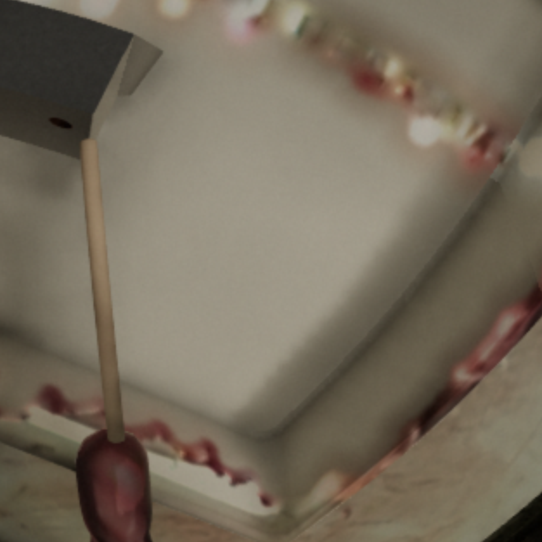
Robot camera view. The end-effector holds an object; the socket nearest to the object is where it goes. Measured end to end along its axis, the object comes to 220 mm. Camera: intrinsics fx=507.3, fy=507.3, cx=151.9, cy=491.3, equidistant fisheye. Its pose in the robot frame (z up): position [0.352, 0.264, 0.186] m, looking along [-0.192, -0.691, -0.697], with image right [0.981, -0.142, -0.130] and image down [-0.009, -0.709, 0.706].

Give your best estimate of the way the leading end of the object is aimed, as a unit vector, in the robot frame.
[-0.01, 0.91, -0.42]
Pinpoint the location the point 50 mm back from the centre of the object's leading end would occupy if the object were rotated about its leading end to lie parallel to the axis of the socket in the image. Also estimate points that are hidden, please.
(9, 336)
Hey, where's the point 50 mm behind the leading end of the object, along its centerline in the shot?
(106, 347)
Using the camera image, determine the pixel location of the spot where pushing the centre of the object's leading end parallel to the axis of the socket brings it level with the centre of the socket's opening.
(92, 132)
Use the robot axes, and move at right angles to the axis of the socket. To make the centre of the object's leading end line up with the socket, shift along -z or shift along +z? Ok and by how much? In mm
0 mm
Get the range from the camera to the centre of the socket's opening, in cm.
12.9 cm
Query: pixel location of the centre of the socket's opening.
(60, 123)
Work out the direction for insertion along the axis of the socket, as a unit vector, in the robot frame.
[0.42, 0.77, -0.49]
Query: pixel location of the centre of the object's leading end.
(88, 141)
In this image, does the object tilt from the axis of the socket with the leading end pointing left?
yes
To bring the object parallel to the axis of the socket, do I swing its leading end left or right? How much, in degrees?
right, 26 degrees
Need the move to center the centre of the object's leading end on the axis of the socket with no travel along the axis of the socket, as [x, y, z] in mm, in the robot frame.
[-6.9, 3.8, 0.0]
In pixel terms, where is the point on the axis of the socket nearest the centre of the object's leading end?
(56, 131)
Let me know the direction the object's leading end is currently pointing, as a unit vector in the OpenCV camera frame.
[-0.08, -0.94, -0.33]
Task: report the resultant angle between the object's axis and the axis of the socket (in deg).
26 degrees
